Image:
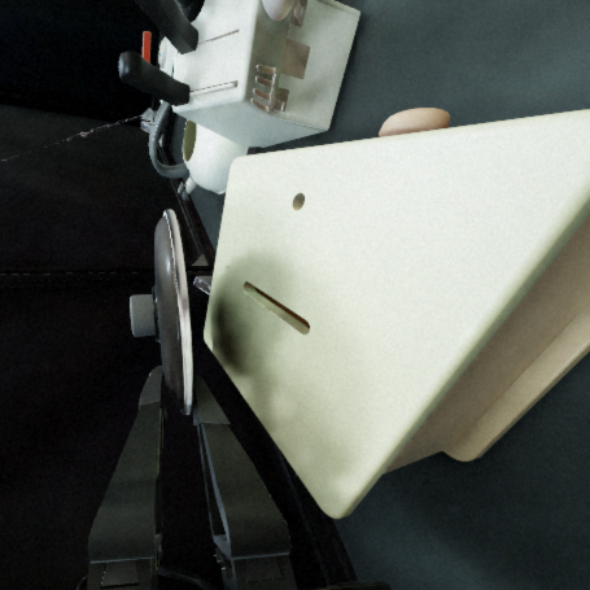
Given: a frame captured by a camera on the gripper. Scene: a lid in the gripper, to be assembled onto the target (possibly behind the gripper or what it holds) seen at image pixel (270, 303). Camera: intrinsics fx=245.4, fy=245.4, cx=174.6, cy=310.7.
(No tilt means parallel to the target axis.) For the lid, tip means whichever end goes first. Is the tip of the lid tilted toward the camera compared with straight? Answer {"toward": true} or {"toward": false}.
{"toward": true}

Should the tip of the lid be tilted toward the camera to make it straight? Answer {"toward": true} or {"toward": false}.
{"toward": false}

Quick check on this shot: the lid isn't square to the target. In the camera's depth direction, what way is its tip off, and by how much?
Toward the camera, 13°

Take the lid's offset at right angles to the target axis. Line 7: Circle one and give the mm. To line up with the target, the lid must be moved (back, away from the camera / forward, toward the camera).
Forward, toward the camera, 32.1 mm

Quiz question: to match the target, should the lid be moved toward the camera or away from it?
Toward it

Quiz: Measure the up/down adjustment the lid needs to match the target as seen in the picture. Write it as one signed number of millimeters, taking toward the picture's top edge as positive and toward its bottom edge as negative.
+1.5 mm
